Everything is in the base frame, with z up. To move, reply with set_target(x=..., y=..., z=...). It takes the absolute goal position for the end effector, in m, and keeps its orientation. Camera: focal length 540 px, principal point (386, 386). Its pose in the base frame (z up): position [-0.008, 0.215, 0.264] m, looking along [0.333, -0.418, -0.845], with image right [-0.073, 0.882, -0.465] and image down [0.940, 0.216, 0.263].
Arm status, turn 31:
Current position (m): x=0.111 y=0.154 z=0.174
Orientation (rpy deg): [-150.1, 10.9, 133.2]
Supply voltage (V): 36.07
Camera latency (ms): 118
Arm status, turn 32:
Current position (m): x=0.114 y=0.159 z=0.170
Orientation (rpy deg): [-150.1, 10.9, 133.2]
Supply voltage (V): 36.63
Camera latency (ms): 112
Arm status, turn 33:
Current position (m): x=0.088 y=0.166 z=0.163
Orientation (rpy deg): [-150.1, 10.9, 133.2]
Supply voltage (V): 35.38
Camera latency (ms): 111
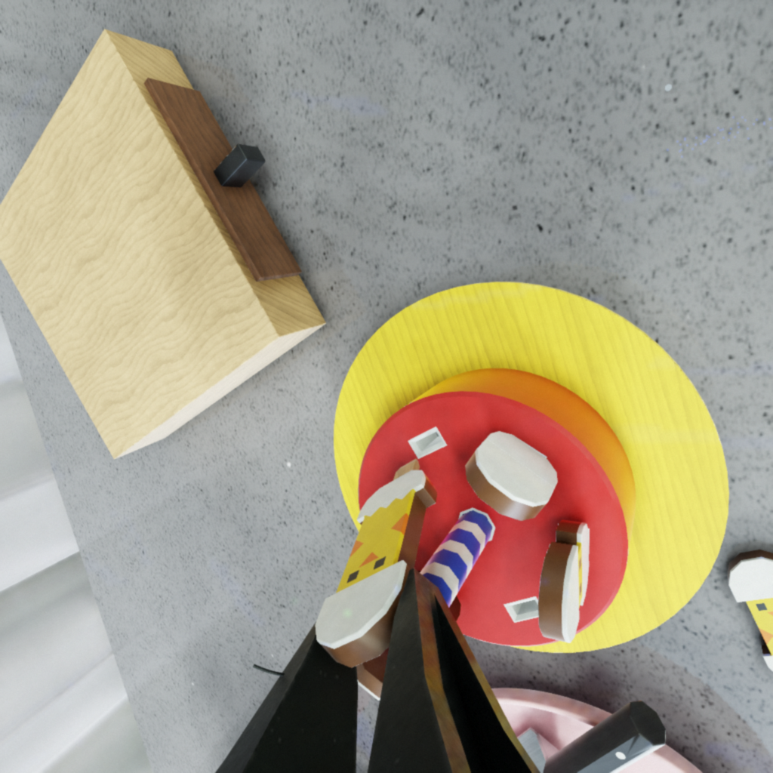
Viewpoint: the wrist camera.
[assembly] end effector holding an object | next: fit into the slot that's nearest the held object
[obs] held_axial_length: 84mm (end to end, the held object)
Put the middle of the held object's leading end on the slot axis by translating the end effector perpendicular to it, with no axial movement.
set_target(x=0.082, y=0.168, z=0.163)
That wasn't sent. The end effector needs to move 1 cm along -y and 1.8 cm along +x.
set_target(x=0.106, y=0.156, z=0.163)
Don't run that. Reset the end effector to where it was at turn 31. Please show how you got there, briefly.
Now at x=0.088 y=0.166 z=0.163
Move by x=0.023 y=-0.012 z=0.011
x: 0.088 + 0.023 = 0.111
y: 0.166 - 0.012 = 0.154
z: 0.163 + 0.011 = 0.174
So: set_target(x=0.111, y=0.154, z=0.174)
